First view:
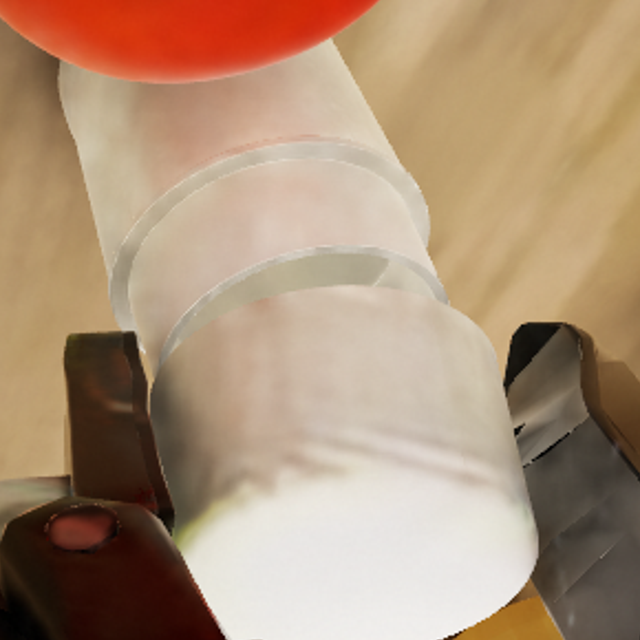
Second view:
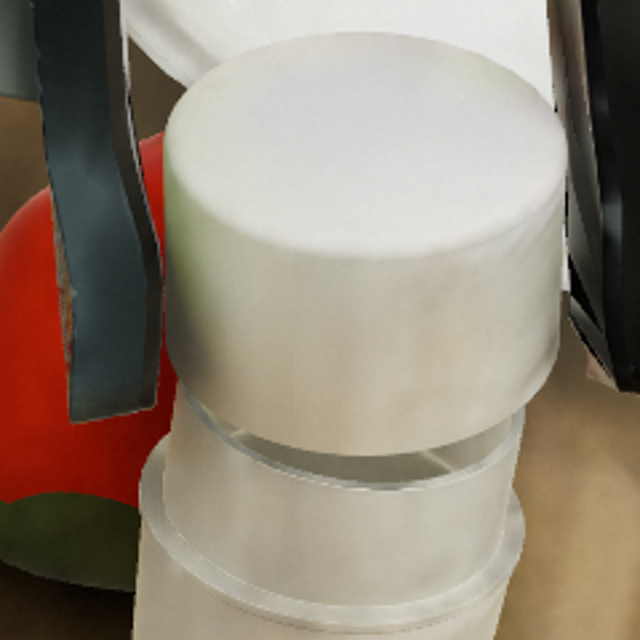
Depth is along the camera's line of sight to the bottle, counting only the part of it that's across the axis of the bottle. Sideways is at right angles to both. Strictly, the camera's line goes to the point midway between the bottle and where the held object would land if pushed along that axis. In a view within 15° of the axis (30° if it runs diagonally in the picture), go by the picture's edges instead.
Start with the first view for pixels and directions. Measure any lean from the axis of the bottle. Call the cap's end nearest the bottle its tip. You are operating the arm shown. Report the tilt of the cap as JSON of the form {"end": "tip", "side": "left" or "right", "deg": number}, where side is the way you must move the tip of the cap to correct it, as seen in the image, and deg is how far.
{"end": "tip", "side": "left", "deg": 9}
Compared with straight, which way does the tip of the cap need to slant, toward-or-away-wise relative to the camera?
Away from the camera
